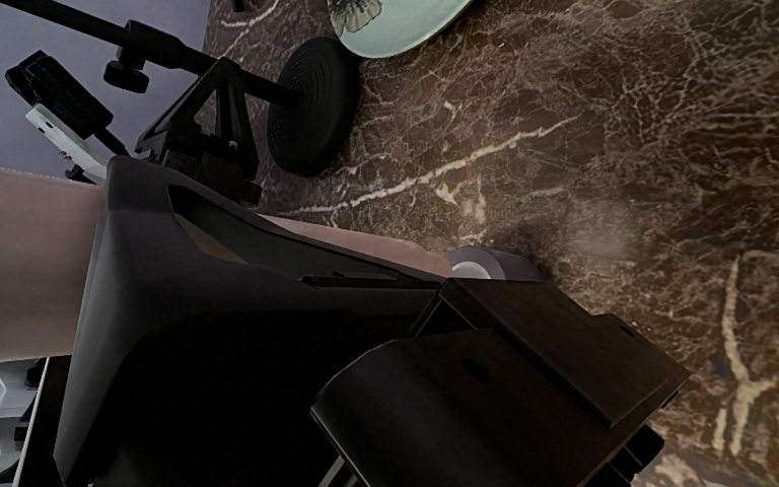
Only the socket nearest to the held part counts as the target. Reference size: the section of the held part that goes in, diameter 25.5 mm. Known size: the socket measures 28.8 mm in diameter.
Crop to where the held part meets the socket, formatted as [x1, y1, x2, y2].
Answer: [370, 210, 530, 370]
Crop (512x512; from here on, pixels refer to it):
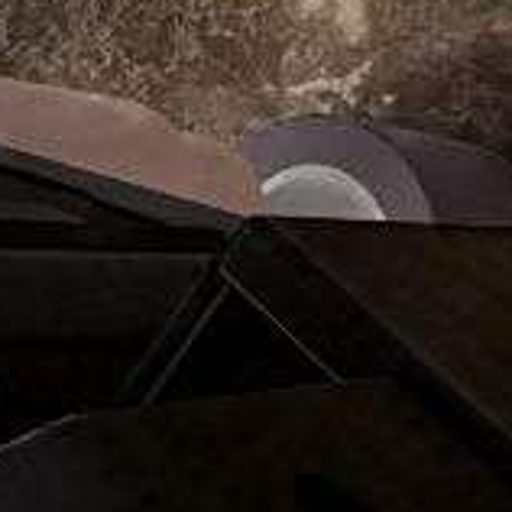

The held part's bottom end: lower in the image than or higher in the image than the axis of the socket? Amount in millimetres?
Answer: Higher, 4.3 mm

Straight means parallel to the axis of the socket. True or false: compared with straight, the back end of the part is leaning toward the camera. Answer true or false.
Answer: true

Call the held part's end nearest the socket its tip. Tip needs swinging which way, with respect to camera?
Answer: Toward the camera.

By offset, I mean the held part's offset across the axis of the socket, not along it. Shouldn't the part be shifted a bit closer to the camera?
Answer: No
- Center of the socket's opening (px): [305, 273]
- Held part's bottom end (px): [189, 228]
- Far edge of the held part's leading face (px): [110, 221]
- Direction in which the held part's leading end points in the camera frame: [0.57, 0.08, 0.81]
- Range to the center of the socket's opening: 24.5 cm
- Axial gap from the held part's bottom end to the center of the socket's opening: 32.5 mm
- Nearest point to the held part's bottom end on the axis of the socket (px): [152, 256]
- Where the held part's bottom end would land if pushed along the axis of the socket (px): [340, 247]
